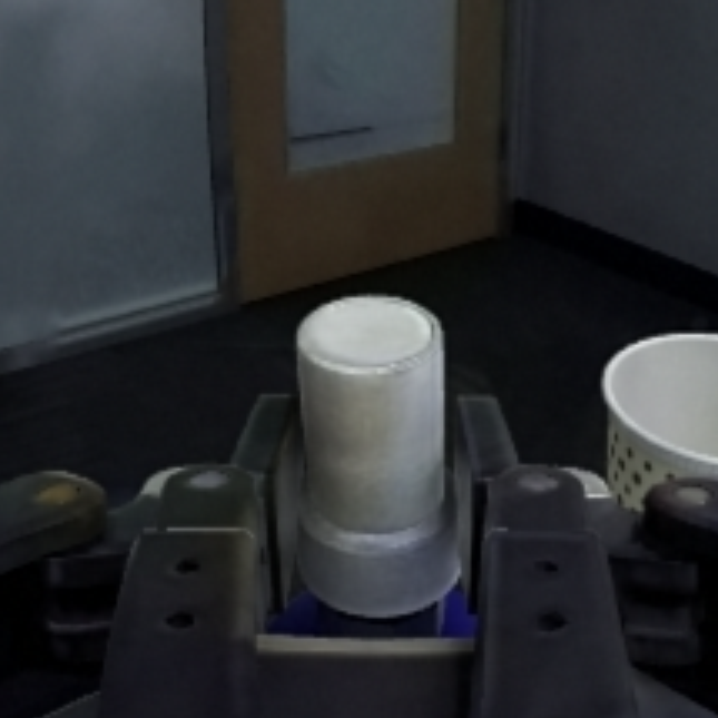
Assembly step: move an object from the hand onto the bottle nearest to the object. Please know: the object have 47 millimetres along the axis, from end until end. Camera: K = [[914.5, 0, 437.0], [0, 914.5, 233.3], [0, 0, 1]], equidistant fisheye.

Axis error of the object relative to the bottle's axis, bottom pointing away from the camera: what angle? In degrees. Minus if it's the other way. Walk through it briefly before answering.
Bottom at (380, 557)
30 mm back along its center line: (373, 422)
If it were straight, that would be at (378, 412)
The difference has a component of 8.9 px toward the camera
At about 3.36 px/mm, that's 8.9 / 3.36 = 2.6 mm
Its upper end leans asin(2.6 / 30) = 5° that way, so its bottom points away from the camera
Final answer: 5
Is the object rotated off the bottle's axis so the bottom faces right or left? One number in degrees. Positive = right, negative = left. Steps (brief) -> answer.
Bottom at (380, 557)
30 mm back along its center line: (373, 422)
If it were straight, that would be at (378, 412)
The difference has a component of 4.6 px left
At about 6.4 px/mm, that's 4.6 / 6.4 = 0.7 mm
Its upper end leans asin(0.7 / 30) = 1° that way, so its bottom points right
Final answer: 1
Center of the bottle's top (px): (381, 581)
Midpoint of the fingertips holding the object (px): (378, 448)
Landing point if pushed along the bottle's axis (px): (381, 580)
